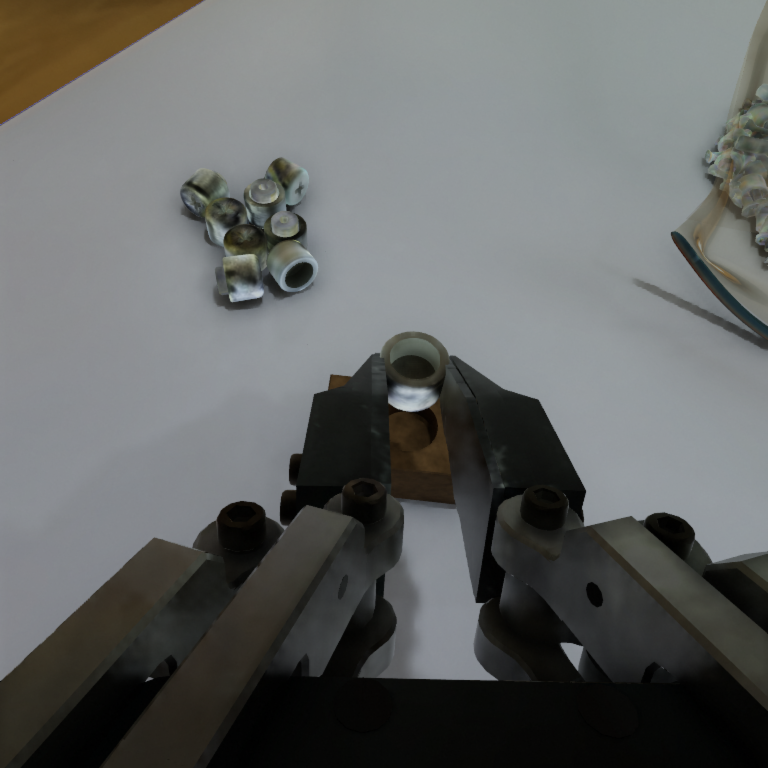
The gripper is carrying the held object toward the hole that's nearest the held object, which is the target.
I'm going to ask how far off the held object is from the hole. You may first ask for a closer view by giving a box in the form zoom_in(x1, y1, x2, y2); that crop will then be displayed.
zoom_in(260, 310, 500, 550)
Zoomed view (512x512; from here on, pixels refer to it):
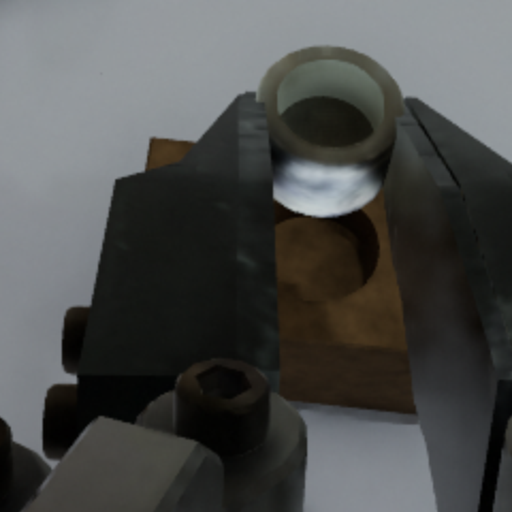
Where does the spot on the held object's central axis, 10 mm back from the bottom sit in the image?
(329, 111)
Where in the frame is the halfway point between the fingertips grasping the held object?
(321, 115)
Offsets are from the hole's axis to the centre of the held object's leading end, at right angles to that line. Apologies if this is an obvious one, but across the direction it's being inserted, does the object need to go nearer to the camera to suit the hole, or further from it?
further
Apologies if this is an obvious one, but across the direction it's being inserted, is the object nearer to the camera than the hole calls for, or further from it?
nearer
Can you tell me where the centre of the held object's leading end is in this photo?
(319, 165)
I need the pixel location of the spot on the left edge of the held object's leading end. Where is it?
(253, 152)
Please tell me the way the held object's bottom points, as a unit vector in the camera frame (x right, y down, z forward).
[-0.06, 0.54, 0.84]
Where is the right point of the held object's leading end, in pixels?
(386, 178)
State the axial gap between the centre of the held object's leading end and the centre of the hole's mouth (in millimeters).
27
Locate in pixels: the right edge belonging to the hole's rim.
(378, 257)
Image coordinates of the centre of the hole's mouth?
(316, 244)
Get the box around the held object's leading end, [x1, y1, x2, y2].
[253, 110, 386, 223]
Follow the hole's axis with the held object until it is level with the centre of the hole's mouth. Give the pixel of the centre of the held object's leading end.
(297, 278)
